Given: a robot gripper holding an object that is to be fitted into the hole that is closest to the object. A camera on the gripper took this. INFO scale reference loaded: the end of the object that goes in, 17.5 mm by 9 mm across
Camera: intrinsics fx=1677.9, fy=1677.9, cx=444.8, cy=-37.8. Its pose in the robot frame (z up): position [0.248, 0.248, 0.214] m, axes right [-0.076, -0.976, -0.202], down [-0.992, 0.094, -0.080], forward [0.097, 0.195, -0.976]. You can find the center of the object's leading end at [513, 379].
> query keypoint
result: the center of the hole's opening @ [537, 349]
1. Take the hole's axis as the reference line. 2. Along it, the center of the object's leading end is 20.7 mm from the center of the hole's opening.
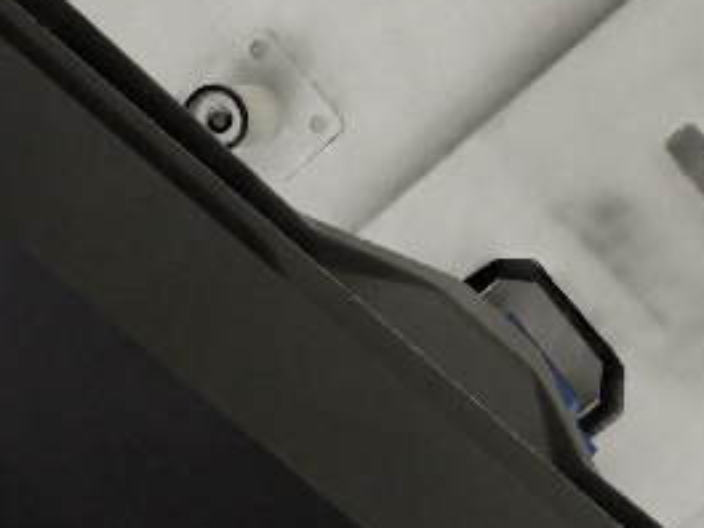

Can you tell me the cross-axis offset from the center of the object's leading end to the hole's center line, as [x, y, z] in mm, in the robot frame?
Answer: [0.2, 0.5, 0.0]
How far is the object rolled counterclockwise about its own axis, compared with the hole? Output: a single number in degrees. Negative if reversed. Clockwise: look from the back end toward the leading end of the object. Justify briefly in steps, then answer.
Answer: Across its leading end, its midline runs from [460, 313] to [566, 446]
Matched to the hole, that would run from [461, 313] to [566, 446]
So it's rolled about 0°
Answer: 0
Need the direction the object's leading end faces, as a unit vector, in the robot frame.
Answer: [0.06, -0.09, -0.99]
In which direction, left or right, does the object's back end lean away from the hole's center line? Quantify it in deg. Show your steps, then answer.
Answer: Leading end at [513, 379]
10 mm back along its center line: [488, 401]
If it were straight, that would be at [497, 395]
The difference has a component of 8.6 px left
At about 9.88 px/mm, that's 8.6 / 9.88 = 0.9 mm
Its back end leans asin(0.9 / 10) = 5° that way, so its leading end points right
Answer: 5° left
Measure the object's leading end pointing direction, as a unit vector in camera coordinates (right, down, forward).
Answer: [0.29, 0.02, 0.96]
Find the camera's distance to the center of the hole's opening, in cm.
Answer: 20.3 cm
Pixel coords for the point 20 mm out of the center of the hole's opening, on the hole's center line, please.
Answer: [509, 376]
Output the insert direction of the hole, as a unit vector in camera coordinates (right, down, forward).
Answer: [0.20, 0.08, 0.98]
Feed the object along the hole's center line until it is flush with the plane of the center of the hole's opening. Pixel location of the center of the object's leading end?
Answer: [542, 350]
